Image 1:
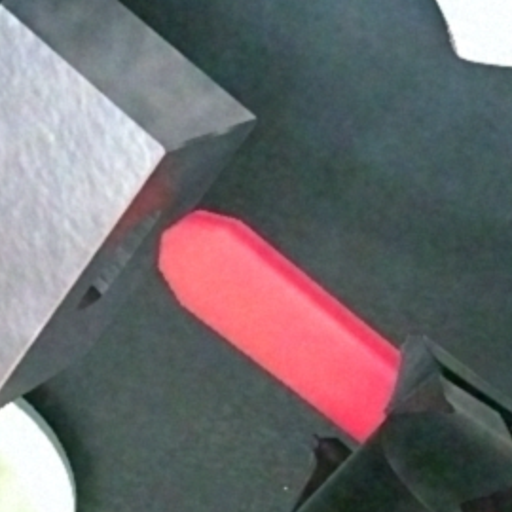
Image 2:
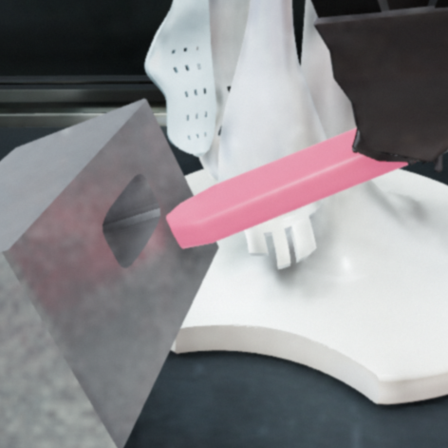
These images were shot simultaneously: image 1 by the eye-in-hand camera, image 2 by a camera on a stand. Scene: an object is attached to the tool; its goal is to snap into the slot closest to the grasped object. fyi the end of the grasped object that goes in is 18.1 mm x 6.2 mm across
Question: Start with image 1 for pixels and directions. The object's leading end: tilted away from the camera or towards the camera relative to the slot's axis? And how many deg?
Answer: away, 3°

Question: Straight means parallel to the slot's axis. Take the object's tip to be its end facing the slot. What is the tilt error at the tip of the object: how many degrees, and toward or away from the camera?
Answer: 3° away from the camera

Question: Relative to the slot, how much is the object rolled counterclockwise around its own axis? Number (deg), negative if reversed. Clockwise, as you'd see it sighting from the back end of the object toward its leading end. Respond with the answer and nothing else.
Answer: 0

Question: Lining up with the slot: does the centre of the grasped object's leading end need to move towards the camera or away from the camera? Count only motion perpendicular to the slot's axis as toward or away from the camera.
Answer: towards

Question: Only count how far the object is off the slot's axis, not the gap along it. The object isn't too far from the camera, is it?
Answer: Yes, it is.

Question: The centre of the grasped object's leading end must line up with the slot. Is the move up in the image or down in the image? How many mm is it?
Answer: down, 10.5 mm

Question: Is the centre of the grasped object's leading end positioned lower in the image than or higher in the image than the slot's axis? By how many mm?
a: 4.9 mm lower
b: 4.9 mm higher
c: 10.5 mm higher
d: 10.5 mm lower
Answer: c

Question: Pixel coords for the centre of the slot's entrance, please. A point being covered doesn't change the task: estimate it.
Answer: (118, 261)

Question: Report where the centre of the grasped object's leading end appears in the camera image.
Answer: (172, 228)

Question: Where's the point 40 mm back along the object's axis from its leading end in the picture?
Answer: (352, 384)

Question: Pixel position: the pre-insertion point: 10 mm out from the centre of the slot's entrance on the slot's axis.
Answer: (160, 300)

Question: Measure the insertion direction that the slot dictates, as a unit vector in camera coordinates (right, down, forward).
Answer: [-0.72, -0.64, 0.25]

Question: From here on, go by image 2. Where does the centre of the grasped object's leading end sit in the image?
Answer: (174, 227)

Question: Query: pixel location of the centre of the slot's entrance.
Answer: (133, 219)

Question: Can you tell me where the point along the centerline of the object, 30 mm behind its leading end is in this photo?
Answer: (313, 175)

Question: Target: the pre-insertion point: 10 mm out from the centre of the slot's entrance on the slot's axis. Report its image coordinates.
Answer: (179, 205)

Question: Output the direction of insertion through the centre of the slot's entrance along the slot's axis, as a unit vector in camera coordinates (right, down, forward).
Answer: [-0.86, 0.28, 0.42]

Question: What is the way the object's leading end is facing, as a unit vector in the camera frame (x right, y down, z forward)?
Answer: [-0.86, 0.34, 0.39]

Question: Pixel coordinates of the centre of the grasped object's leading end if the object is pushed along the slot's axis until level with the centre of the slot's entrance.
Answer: (163, 230)

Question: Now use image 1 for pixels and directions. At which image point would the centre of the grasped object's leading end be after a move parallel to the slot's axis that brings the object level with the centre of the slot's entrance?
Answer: (161, 218)
